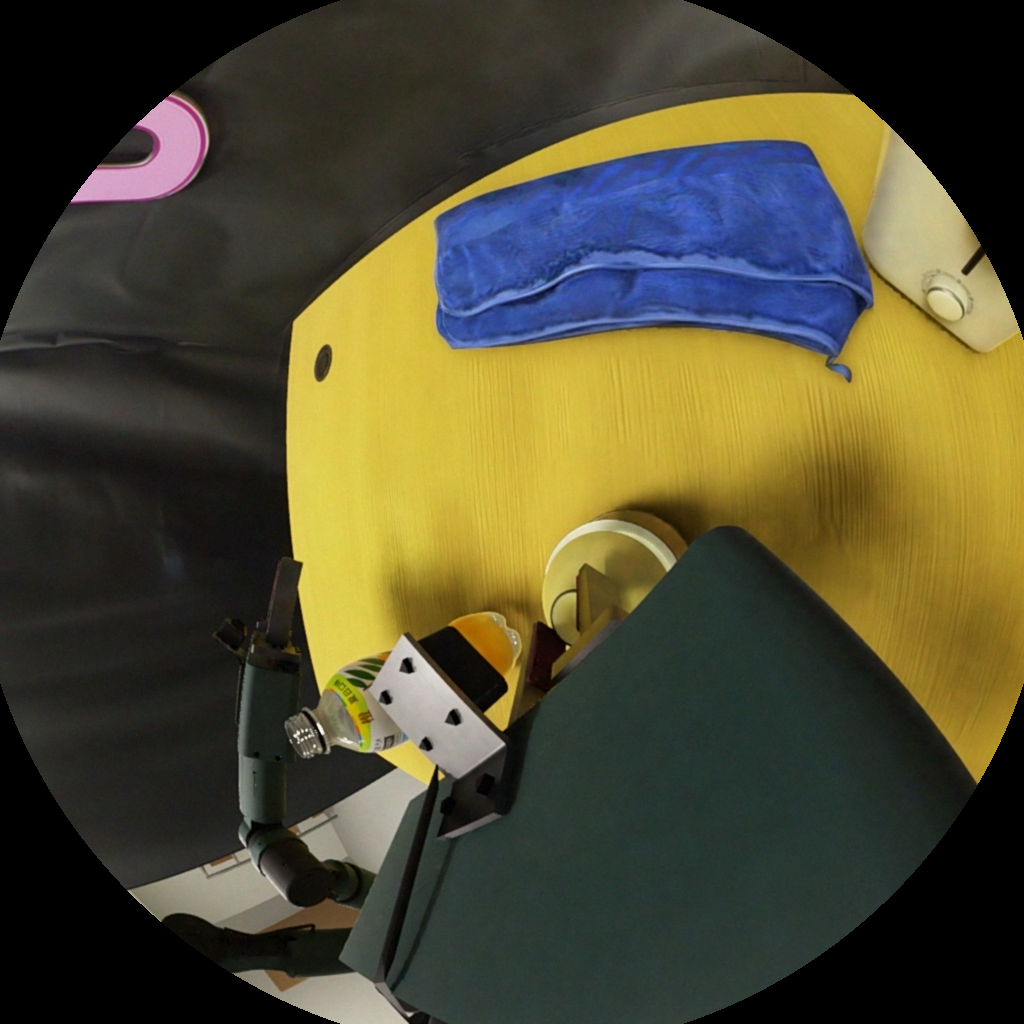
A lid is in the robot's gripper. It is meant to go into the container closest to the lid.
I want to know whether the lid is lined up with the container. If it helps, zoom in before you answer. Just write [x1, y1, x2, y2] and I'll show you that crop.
[460, 450, 770, 760]
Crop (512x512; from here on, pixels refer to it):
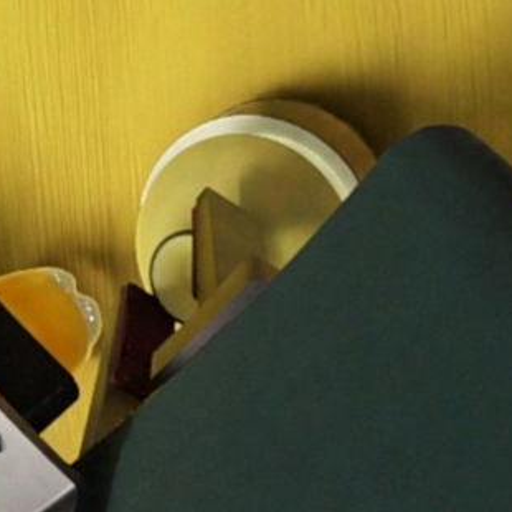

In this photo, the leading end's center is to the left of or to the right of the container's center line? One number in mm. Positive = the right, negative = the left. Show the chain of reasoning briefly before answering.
Leading end at (239, 253), container at (249, 241)
Gap along the axis ≈ 27.2 mm
Pushed straight in, it lands at (266, 230)
Its miss has a component of 16.1 px to the right
Scale that way ≈ 2.7 px/mm
Offset = 16.1 / 2.7 = 6.0 mm
Answer: 6.0

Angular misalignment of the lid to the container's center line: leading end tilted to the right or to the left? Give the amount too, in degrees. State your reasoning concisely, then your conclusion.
Leading end at (239, 253)
30 mm back along its center line: (193, 279)
If it were straight, that would be at (200, 286)
The difference has a component of 7.4 px to the left
At about 3.47 px/mm, that's 7.4 / 3.47 = 2.1 mm
Its tail end leans asin(2.1 / 30) = 4° that way, so its leading end points to the right
Answer: right, 4 degrees

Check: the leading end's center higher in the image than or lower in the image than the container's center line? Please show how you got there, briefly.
Leading end at (239, 253), container at (249, 241)
Gap along the axis ≈ 27.2 mm
Pushed straight in, it lands at (266, 230)
Its miss has a component of 12.9 px toward the top of the picture
Scale that way ≈ 2.71 px/mm
Offset = 12.9 / 2.71 = 4.8 mm
Answer: higher

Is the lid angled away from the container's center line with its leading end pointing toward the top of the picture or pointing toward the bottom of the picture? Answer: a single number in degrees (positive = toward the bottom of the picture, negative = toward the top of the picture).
3

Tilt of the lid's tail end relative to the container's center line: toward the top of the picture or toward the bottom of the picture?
up

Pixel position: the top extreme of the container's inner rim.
(255, 119)

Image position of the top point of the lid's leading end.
(248, 133)

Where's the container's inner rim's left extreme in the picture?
(142, 223)

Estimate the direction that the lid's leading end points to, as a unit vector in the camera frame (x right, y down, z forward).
[0.62, -0.02, 0.79]
